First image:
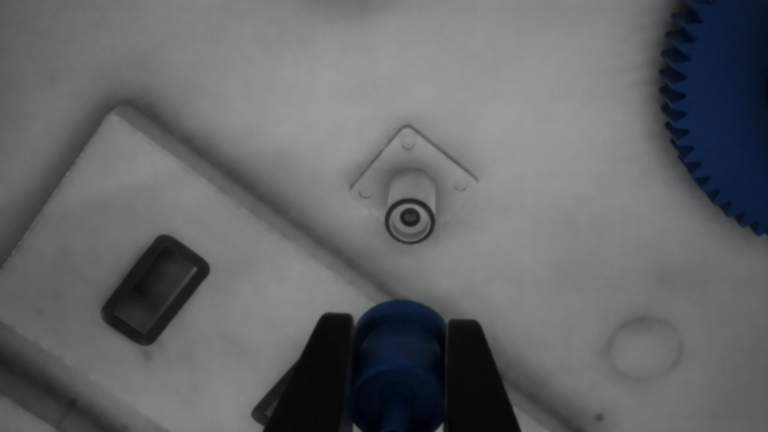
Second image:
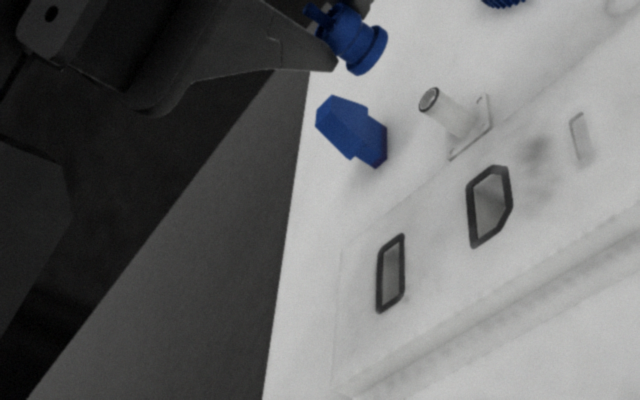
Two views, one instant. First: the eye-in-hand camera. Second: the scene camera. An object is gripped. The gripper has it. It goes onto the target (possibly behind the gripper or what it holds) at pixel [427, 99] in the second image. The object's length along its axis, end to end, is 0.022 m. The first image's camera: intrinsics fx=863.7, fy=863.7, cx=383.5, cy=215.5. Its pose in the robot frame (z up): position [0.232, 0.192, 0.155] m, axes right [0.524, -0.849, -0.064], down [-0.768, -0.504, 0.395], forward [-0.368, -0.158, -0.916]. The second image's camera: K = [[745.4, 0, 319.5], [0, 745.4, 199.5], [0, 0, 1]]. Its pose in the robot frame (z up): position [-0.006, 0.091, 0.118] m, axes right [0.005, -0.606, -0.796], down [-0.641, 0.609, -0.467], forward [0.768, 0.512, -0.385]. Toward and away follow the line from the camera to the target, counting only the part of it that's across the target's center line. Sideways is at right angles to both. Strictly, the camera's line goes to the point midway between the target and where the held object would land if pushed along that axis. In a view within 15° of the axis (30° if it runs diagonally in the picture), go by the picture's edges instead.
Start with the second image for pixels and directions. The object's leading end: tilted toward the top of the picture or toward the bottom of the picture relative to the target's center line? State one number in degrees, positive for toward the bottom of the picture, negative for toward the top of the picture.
0
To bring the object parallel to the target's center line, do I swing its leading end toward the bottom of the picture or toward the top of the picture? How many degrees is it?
0°
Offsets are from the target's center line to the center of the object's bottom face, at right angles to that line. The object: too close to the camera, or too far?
Too close
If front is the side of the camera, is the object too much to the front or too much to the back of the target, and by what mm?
Too much to the front, 7.5 mm.
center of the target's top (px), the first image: x=409, y=222
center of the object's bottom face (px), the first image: x=401, y=341
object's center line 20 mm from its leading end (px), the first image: x=395, y=429
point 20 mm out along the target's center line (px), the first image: x=404, y=278
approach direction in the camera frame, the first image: [0.06, -0.40, 0.92]
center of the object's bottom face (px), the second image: x=371, y=54
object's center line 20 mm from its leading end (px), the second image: x=312, y=11
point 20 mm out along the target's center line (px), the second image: x=375, y=62
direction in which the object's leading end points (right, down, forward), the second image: [0.79, 0.47, 0.40]
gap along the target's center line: 25.0 mm
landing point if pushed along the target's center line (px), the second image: x=439, y=102
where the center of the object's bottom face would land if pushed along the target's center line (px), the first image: x=408, y=263
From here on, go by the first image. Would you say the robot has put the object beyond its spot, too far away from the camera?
Yes
